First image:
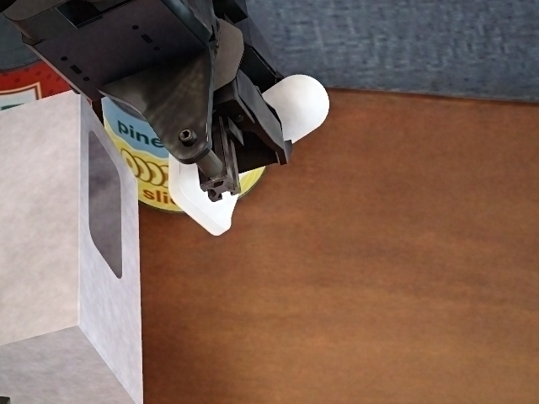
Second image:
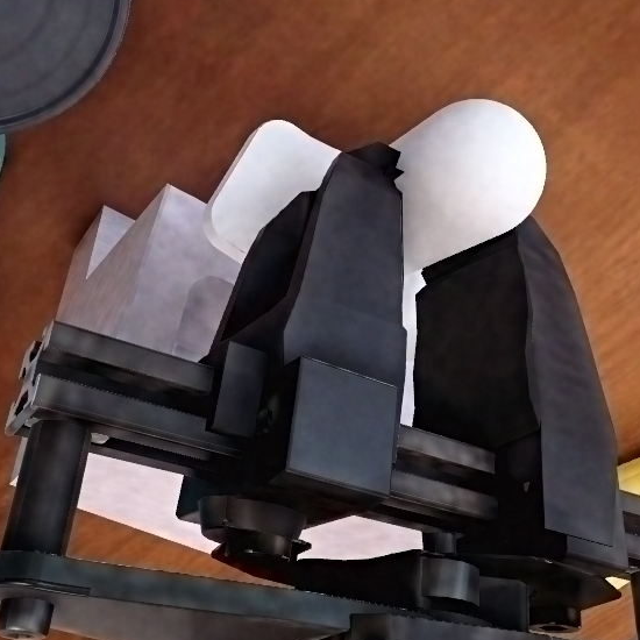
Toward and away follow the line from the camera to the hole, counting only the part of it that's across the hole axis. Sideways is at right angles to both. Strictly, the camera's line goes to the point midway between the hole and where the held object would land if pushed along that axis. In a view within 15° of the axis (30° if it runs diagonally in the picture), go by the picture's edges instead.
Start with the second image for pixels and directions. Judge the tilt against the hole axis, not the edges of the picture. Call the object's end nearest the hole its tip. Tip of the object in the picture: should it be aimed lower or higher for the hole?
lower
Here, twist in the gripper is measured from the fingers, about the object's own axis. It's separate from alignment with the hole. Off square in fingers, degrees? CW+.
+14°
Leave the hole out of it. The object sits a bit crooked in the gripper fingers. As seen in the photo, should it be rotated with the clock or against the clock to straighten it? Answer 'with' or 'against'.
against
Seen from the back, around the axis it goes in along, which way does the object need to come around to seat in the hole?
Counterclockwise
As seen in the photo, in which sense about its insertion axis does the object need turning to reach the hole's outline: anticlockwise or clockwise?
anticlockwise
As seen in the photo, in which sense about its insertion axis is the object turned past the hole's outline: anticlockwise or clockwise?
clockwise
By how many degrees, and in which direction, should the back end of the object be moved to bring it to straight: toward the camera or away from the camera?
20°, away from the camera
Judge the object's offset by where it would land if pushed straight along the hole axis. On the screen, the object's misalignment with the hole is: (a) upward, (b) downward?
(a) upward
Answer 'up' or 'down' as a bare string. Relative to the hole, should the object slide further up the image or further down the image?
down
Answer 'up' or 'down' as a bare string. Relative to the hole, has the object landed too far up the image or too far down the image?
up
